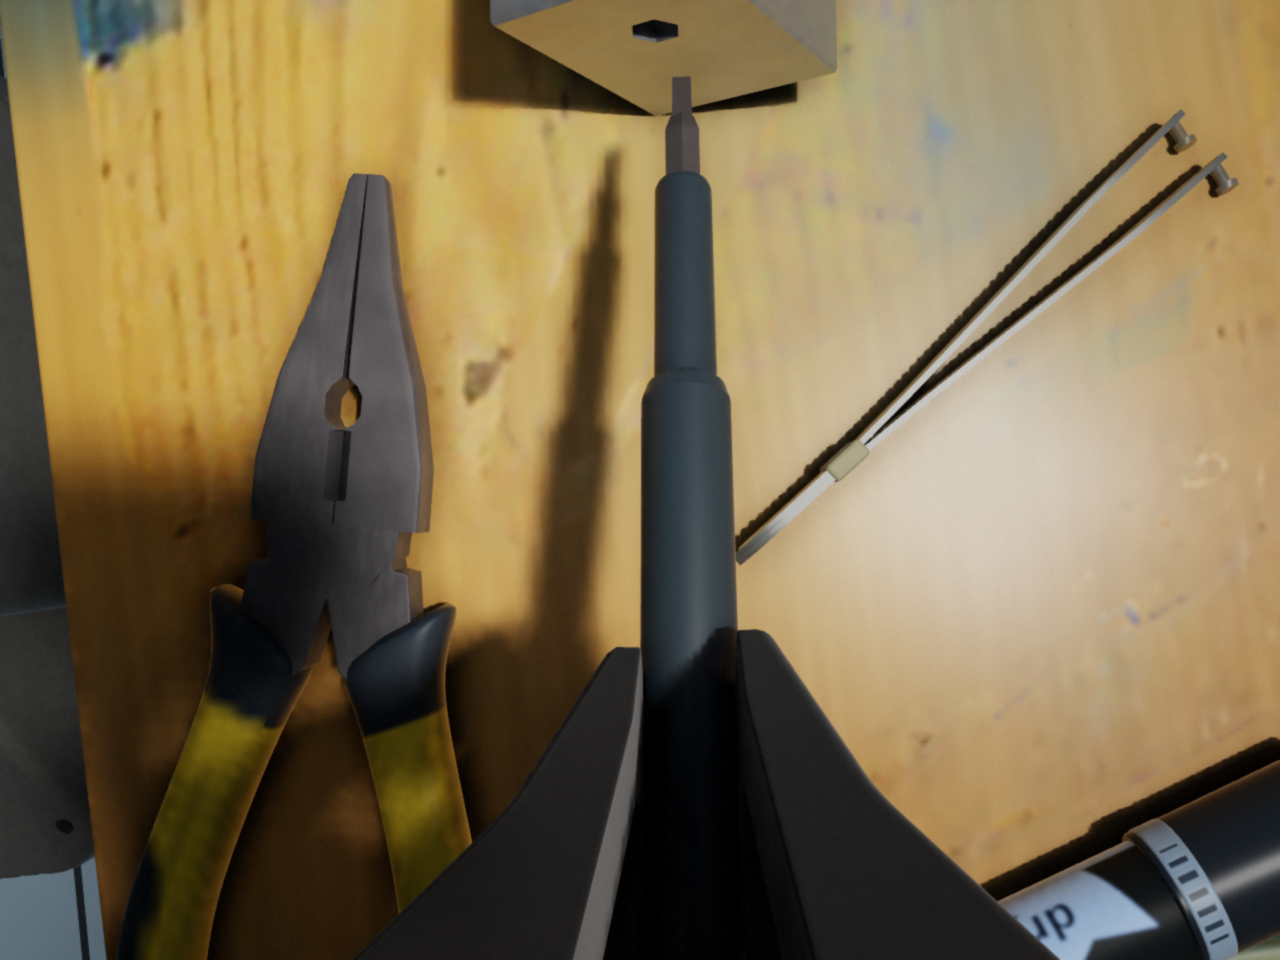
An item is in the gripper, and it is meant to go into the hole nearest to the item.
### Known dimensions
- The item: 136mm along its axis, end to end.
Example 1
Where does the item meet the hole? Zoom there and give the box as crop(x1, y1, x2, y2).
crop(470, 0, 900, 430)
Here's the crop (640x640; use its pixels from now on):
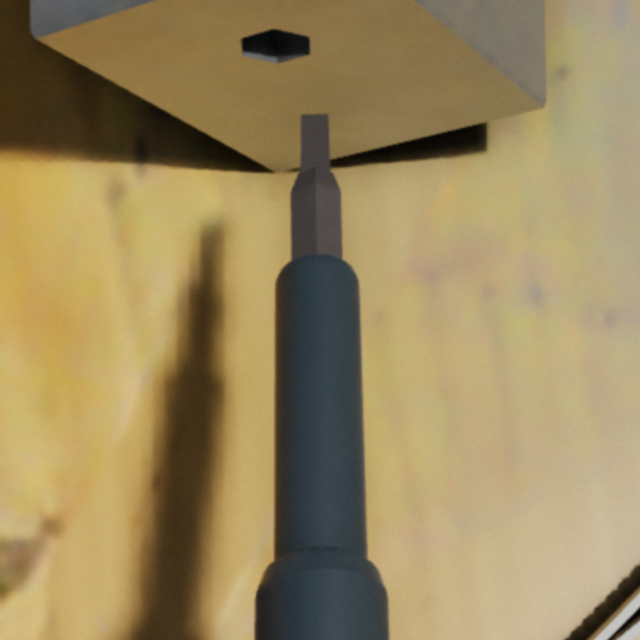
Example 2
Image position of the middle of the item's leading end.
(314, 115)
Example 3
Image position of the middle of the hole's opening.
(275, 46)
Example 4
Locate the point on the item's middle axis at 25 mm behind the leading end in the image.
(318, 351)
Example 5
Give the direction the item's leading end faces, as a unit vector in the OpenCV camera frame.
[0.00, -0.92, 0.38]
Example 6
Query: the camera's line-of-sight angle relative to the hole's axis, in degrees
66
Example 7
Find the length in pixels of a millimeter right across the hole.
11.0
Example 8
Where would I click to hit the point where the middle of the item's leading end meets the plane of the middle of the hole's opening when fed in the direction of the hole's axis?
(313, 32)
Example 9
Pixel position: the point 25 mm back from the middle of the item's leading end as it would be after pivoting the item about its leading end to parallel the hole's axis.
(320, 394)
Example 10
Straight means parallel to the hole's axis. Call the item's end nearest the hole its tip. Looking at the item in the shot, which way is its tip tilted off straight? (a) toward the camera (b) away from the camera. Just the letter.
b
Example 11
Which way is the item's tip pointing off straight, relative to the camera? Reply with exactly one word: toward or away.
away
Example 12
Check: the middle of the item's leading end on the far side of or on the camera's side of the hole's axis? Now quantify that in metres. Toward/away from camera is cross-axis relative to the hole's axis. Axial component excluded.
0.003 m to the camera's side
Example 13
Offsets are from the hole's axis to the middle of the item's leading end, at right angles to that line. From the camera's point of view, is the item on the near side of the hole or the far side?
The near side.
